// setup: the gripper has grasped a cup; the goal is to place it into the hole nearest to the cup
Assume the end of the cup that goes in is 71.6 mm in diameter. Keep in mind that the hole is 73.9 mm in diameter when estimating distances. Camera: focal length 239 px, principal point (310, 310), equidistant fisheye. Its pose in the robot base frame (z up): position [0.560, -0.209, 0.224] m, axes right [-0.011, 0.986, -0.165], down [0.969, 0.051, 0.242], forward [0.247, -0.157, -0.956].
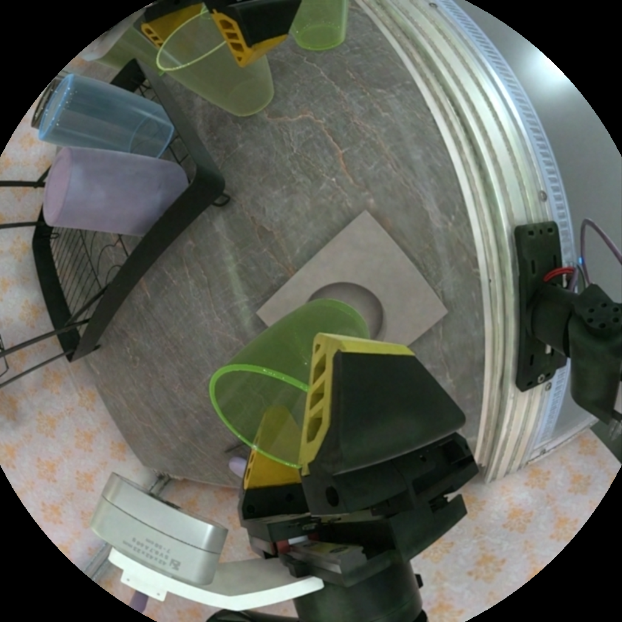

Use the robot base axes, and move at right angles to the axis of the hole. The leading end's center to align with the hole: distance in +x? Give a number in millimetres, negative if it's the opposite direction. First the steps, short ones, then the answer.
Move right ≈ 8.6 mm, along [0.14, 0.99, 0.00]
Move away from the camera ≈ -2.8 mm, along [0.99, -0.14, 0.00]
x: 8.6 × 0.14 + -2.8 × 0.99 = -1.6 mm
Answer: -1.6
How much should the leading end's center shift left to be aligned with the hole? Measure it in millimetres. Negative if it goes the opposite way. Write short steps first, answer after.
Leading end at (330, 334), hole at (343, 326)
Gap along the axis ≈ 18.0 mm
Pushed straight in, it lands at (332, 327)
Its miss has a component of 10.3 px left
Scale that way ≈ 1.19 px/mm
Offset = 10.3 / 1.19 = 8.7 mm
Answer: -8.7
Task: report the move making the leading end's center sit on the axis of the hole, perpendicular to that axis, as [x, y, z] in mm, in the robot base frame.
[-1.6, 8.9, 0.0]
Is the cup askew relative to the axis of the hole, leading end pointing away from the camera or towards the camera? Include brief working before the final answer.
Leading end at (330, 334)
50 mm back along its center line: (307, 377)
If it were straight, that would be at (322, 363)
The difference has a component of 19.1 px away from the camera
At about 1.46 px/mm, that's 19.1 / 1.46 = 13.1 mm
Its rear end leans asin(13.1 / 50) = 15° that way, so its leading end points towards the camera
Answer: Towards
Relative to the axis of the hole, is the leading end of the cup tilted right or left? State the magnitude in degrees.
9 degrees right
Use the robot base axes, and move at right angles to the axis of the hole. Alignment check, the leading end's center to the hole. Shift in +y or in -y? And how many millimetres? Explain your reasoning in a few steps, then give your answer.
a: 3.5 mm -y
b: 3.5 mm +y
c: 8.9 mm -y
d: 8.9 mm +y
Move right ≈ 8.6 mm, along [0.14, 0.99, 0.00]
Move away from the camera ≈ -2.8 mm, along [0.99, -0.14, 0.00]
y: 8.6 × 0.99 + -2.8 × -0.14 = 8.9 mm
Answer: d
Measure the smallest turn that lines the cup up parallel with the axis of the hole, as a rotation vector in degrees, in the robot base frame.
[-11, -14, 0]
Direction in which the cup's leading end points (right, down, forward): [0.35, -0.45, 0.82]
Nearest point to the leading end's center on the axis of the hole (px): (342, 333)
